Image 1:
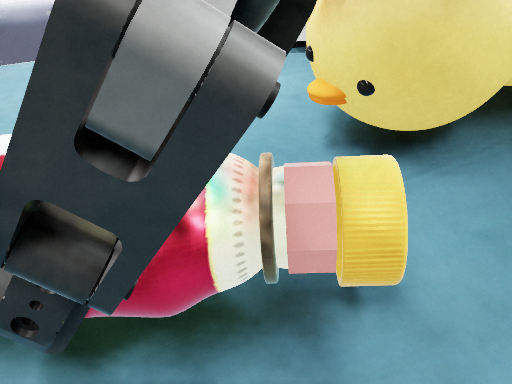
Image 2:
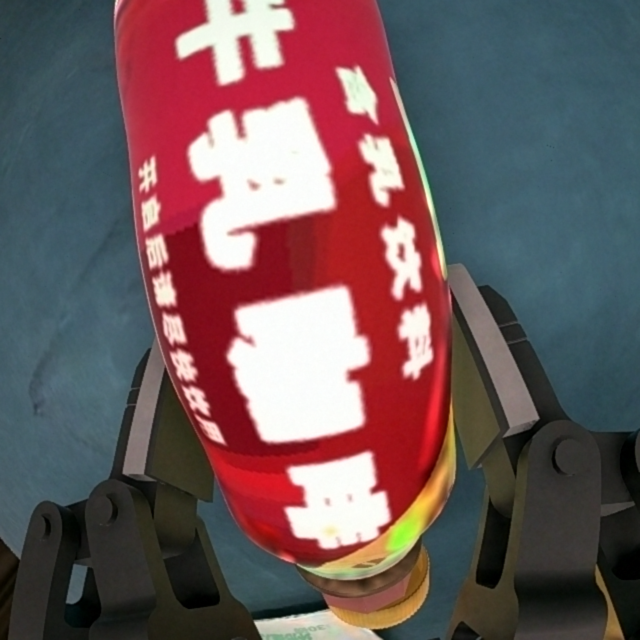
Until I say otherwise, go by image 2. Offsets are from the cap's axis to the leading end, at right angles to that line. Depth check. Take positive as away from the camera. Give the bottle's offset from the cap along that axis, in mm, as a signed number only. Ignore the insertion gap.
-3
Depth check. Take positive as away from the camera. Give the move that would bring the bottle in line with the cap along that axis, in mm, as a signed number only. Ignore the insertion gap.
+3
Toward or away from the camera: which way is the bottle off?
Toward the camera
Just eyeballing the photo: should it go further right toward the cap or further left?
It should go further right.
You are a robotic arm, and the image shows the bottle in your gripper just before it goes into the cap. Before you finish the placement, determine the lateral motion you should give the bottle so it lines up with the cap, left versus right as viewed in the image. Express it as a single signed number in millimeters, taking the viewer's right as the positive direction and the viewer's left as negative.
+3 mm
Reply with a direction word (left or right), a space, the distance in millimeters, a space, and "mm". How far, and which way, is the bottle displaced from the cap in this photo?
left 3 mm
